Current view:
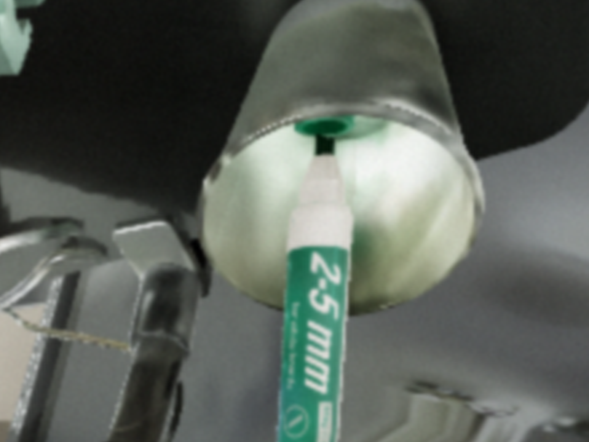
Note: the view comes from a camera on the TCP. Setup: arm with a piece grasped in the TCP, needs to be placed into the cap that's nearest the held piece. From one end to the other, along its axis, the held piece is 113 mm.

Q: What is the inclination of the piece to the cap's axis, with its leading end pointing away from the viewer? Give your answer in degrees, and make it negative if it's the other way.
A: 7

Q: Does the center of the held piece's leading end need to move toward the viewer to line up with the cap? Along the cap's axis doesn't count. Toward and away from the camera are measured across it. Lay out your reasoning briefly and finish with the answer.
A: Leading end at (323, 134), cap at (324, 127)
Gap along the axis ≈ 2.7 mm
Pushed straight in, it lands at (324, 123)
Its miss has a component of 5.0 px toward the viewer
Scale that way ≈ 1.25 px/mm
Offset = 5.0 / 1.25 = 4.0 mm
Answer: No

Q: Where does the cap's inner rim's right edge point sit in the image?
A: (347, 126)

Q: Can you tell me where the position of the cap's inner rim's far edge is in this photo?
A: (323, 135)

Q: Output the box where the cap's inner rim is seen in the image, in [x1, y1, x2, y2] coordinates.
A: [301, 120, 347, 135]

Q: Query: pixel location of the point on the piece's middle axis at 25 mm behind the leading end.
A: (317, 231)

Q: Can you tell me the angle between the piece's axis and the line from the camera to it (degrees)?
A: 67 degrees
